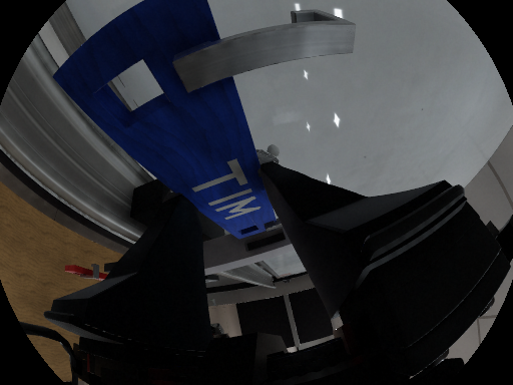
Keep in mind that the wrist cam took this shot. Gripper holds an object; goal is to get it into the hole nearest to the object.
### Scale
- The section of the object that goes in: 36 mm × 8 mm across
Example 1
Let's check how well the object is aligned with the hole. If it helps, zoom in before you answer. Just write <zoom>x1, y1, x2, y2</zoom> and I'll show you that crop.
<zoom>110, 90, 330, 310</zoom>
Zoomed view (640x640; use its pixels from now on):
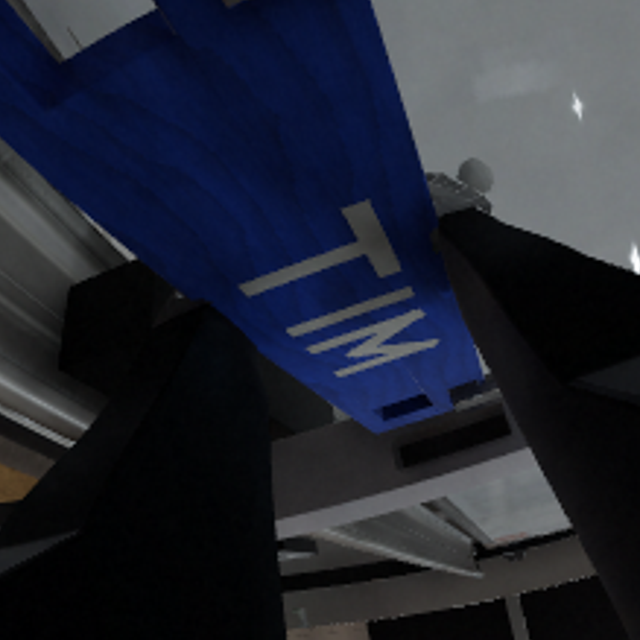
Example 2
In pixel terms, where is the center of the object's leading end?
(428, 404)
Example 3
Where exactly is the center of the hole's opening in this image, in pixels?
(449, 436)
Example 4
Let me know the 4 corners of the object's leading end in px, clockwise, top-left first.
(369, 409), (481, 372), (490, 397), (375, 434)
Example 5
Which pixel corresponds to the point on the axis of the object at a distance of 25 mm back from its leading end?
(411, 381)
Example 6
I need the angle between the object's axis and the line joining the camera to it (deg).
16.6
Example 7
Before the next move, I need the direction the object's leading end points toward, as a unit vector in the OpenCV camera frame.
[0.18, 0.41, 0.90]
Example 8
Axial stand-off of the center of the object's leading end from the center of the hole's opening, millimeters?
Can't tell exactly from this far: probably 6 to 24 mm. A closer look would settle it.
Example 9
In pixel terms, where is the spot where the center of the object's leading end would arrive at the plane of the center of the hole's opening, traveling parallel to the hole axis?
(440, 421)
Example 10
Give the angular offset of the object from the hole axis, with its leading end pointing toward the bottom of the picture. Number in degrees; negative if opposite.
-4.3
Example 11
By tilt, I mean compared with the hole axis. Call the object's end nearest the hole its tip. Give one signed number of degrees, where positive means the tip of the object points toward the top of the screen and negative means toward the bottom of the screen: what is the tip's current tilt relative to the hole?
4.3
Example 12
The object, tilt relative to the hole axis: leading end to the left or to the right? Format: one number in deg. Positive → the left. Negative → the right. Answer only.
+1.7
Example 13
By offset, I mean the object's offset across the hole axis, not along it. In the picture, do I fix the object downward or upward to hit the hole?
Fix it downward in the picture.
